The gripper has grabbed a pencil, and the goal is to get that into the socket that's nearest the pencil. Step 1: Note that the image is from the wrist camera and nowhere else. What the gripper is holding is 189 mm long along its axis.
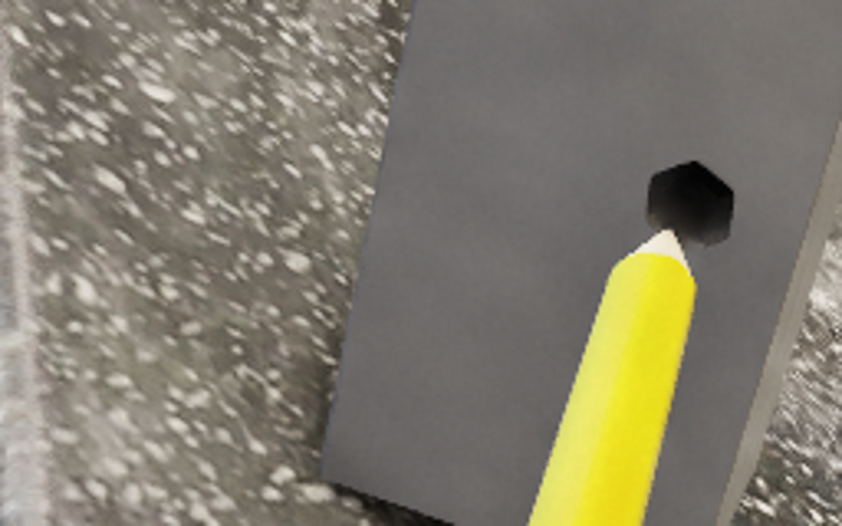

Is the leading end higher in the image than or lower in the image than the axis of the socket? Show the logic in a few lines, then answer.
Leading end at [669, 228], socket at [689, 207]
Gap along the axis ≈ 10.8 mm
Pushed straight in, it lands at [697, 190]
Its miss has a component of 17.8 px up in the image
Scale that way ≈ 10.88 px/mm
Offset = 17.8 / 10.88 = 1.6 mm
Answer: Higher

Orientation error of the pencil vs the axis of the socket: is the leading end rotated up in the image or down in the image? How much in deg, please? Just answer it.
Up, 2 degrees

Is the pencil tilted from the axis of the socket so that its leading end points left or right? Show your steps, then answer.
Leading end at [669, 228]
30 mm back along its center line: [628, 377]
If it were straight, that would be at [577, 359]
The difference has a component of 49.8 px right
At about 13.29 px/mm, that's 49.8 / 13.29 = 3.7 mm
Its back end leans asin(3.7 / 30) = 7° that way, so its leading end points left
Answer: Left
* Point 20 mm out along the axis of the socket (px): [636, 283]
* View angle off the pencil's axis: 22 degrees
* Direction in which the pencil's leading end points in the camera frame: [0.08, -0.51, 0.86]
